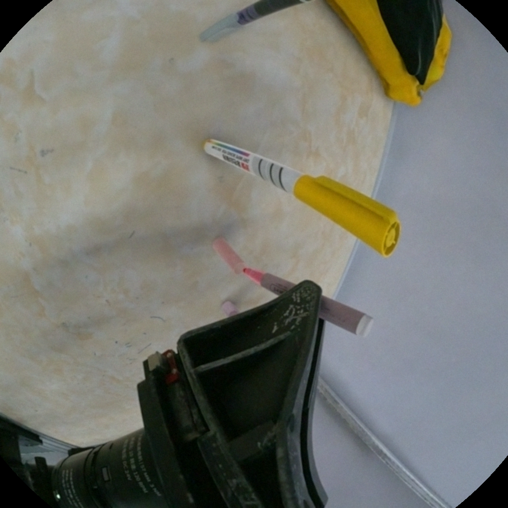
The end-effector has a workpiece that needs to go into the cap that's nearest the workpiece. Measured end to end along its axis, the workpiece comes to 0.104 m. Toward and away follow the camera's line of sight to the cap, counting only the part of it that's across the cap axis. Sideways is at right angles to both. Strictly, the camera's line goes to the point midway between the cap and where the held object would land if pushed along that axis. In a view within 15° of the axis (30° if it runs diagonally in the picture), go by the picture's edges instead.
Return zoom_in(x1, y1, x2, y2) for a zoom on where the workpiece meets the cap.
zoom_in(180, 220, 280, 320)
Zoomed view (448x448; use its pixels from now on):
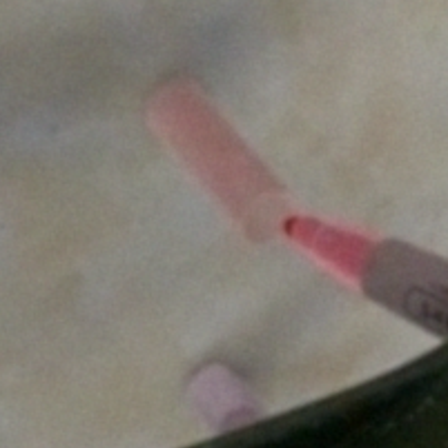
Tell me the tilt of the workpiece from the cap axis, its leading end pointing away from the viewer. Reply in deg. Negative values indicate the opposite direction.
11
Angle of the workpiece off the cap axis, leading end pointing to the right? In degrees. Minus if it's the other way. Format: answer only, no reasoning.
-15
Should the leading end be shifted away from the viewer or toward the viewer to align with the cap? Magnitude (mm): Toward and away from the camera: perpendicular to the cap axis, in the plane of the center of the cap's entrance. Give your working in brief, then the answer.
Leading end at (284, 221), cap at (269, 218)
Gap along the axis ≈ 6.1 mm
Pushed straight in, it lands at (267, 201)
Its miss has a component of 14.2 px toward the viewer
Scale that way ≈ 3.63 px/mm
Offset = 14.2 / 3.63 = 3.9 mm
So: 3.9 mm away
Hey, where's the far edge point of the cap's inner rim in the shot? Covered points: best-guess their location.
(282, 232)
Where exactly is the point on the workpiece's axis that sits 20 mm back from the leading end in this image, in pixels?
(359, 258)
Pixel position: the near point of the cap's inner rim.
(256, 203)
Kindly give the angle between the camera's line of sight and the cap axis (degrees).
50
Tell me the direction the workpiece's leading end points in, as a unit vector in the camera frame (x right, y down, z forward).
[-0.63, -0.24, 0.74]
